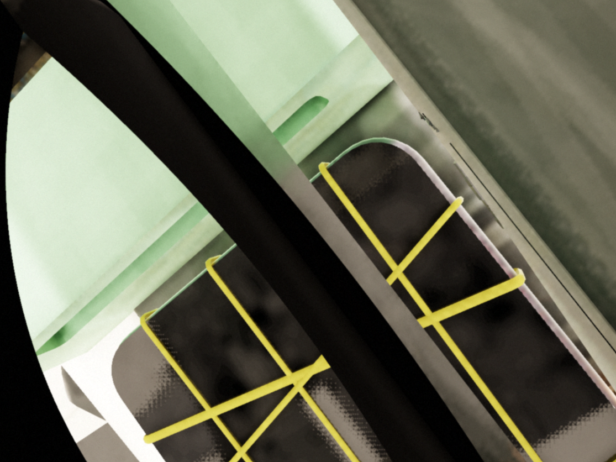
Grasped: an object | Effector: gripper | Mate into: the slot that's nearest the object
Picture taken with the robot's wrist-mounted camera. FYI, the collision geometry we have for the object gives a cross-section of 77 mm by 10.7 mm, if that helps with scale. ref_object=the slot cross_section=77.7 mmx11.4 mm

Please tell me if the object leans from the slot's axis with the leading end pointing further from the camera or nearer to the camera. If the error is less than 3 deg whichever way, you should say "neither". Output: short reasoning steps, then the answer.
If it were straight, the object would be seen about 81° from end-on
It's seen about 81° from end-on
Its rear end leans 81 - 81 = 0°
=> neither
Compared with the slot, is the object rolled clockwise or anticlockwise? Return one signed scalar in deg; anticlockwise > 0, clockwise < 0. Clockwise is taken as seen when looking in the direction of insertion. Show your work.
Across its leading end, its midline runs from x=120, y=336 to x=356, y=135
Matched to the slot, that would run from x=121, y=336 to x=355, y=135
So it's rolled about 1° clockwise
=> -1
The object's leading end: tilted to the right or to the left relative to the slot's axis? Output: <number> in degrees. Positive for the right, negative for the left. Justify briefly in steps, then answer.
Leading end at x=228, y=244
30 mm back along its center line: x=325, y=373
If it were straight, that would be at x=326, y=372
The difference has a component of 1.2 px to the left
At about 5.46 px/mm, that's 1.2 / 5.46 = 0.2 mm
Its rear end leans asin(0.2 / 30) = 0° that way
=> 0
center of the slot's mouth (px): x=170, y=238
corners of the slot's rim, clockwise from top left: x=26, y=360, x=314, y=93, x=332, y=101, x=63, y=344
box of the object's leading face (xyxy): [117, 135, 354, 336]
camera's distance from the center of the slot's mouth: 11.7 cm
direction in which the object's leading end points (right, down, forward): [-0.60, -0.79, 0.11]
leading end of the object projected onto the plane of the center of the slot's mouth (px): x=204, y=213
